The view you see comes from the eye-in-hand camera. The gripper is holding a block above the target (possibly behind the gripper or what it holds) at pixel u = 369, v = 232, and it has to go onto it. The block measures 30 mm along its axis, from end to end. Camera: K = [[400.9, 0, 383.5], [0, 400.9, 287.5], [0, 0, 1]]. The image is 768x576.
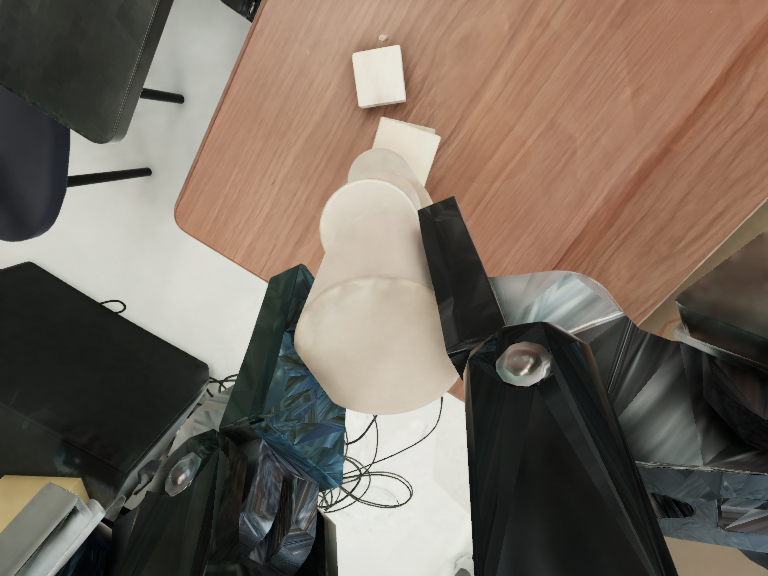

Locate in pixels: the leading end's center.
(386,270)

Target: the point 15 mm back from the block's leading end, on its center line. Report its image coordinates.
(384,305)

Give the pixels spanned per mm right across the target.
3.6

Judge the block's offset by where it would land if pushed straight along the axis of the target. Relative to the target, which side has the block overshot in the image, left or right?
Right

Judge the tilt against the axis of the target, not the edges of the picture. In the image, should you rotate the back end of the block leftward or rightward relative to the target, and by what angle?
Leftward, 2.8°

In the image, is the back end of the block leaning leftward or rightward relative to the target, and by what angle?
Rightward, 2.8°

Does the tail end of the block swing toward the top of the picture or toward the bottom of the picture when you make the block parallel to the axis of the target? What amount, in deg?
8.9° up

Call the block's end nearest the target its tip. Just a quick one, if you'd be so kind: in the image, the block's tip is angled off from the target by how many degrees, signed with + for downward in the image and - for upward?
-8.9°

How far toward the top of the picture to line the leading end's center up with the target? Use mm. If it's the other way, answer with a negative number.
4
